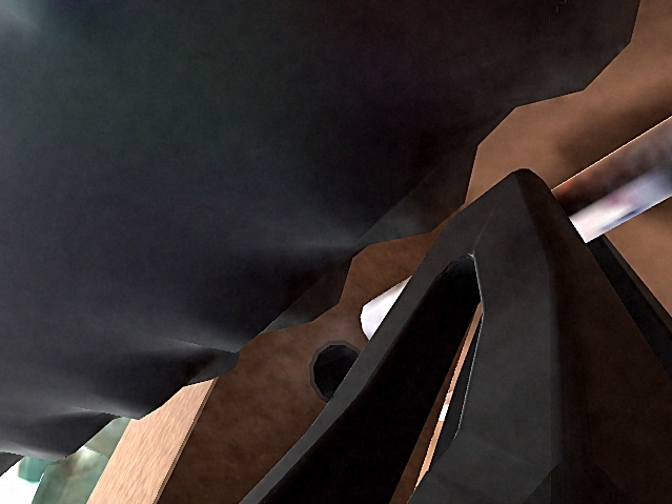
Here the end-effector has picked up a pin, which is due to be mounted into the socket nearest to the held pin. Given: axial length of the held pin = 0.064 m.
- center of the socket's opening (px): (339, 373)
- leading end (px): (377, 327)
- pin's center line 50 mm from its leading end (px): (655, 165)
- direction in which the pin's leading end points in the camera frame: [-0.64, 0.48, 0.61]
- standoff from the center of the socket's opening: 5.5 mm
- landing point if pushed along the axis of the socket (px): (359, 335)
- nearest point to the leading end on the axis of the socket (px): (357, 366)
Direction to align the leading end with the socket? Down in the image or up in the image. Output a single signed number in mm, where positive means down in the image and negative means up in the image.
3.9
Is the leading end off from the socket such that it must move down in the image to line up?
yes
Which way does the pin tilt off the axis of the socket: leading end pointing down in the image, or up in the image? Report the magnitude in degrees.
down, 5°
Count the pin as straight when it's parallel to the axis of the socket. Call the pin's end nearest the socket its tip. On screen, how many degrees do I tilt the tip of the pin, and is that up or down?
5°, up
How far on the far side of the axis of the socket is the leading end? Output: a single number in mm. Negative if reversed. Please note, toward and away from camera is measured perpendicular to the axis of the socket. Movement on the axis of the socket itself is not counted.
5.2
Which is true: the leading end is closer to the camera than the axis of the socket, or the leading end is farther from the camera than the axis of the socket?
farther
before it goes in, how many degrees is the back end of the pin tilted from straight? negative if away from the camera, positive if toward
-14°
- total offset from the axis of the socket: 6.5 mm
